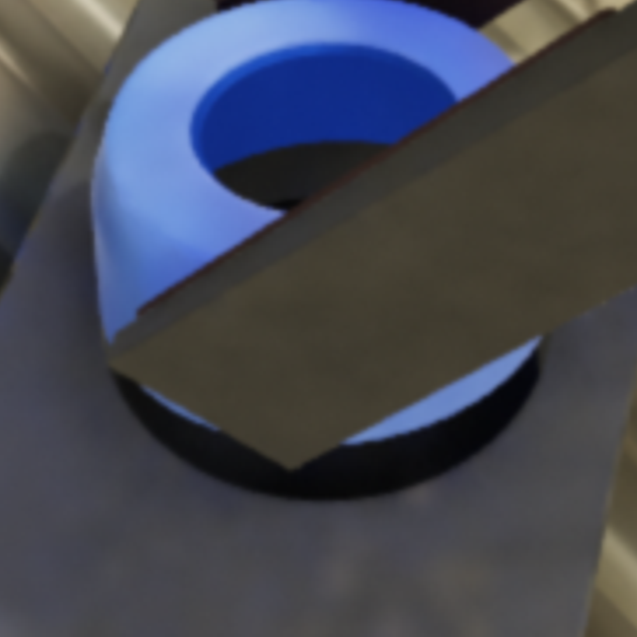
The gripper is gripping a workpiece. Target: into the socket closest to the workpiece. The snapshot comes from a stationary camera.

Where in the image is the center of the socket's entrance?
[335, 304]
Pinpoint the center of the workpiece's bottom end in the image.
[336, 276]
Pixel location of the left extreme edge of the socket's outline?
[102, 293]
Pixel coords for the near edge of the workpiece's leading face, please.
[318, 450]
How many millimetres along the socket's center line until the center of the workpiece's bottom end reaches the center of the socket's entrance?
7.3 mm
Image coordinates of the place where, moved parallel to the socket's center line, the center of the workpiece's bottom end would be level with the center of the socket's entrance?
[333, 313]
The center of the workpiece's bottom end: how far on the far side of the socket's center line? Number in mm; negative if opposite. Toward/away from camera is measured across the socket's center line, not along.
-1.1
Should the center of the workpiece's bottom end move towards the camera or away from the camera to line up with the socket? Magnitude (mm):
1.1 mm away
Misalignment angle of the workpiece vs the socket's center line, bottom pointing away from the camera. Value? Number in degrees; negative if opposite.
-11
